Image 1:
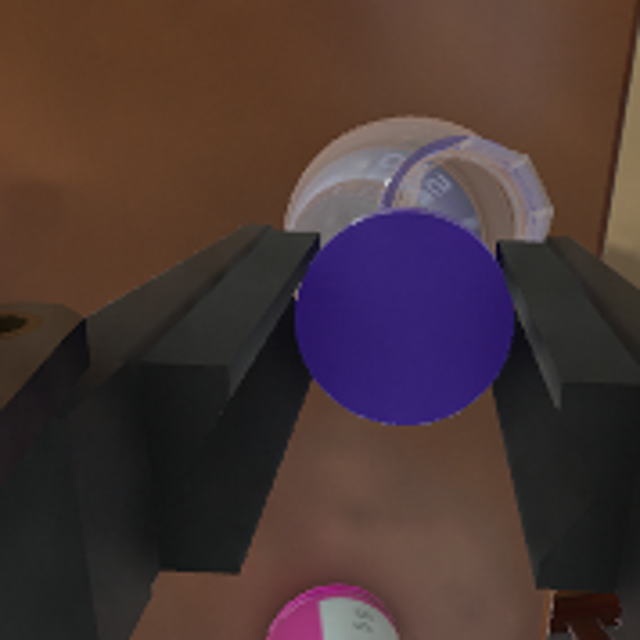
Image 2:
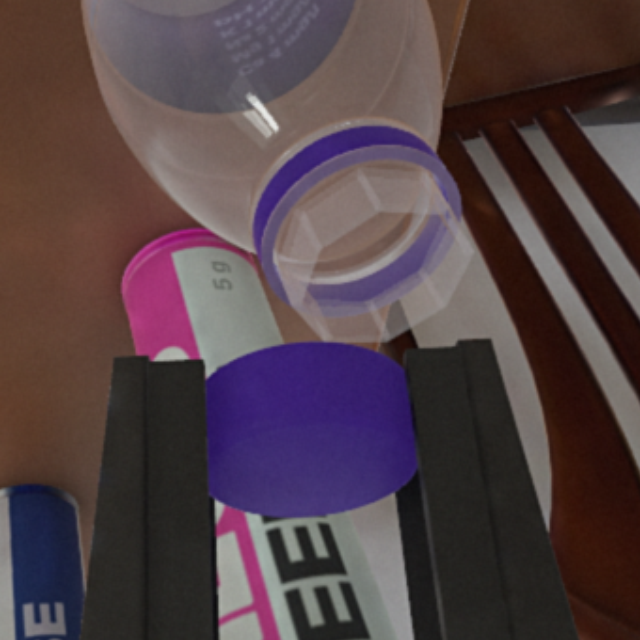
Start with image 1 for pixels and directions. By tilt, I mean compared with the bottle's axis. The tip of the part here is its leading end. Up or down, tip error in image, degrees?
Up 8°
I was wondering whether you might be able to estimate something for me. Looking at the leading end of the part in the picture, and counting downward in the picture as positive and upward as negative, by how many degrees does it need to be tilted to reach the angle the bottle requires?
+8°
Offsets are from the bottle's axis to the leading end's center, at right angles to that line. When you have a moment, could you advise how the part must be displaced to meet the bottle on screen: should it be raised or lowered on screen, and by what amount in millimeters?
Raised, 16 mm
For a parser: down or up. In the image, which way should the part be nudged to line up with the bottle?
up
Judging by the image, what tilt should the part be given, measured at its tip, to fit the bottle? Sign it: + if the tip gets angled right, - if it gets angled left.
-12°
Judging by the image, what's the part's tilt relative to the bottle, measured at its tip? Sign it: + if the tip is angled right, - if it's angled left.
12°
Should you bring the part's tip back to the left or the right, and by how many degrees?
The left, 12°
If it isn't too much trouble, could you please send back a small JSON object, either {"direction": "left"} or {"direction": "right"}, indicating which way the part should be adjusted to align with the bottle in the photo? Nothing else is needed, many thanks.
{"direction": "right"}
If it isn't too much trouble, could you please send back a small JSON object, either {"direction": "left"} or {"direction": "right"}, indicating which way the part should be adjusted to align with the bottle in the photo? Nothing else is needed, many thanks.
{"direction": "right"}
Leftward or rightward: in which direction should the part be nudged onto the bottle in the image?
Rightward
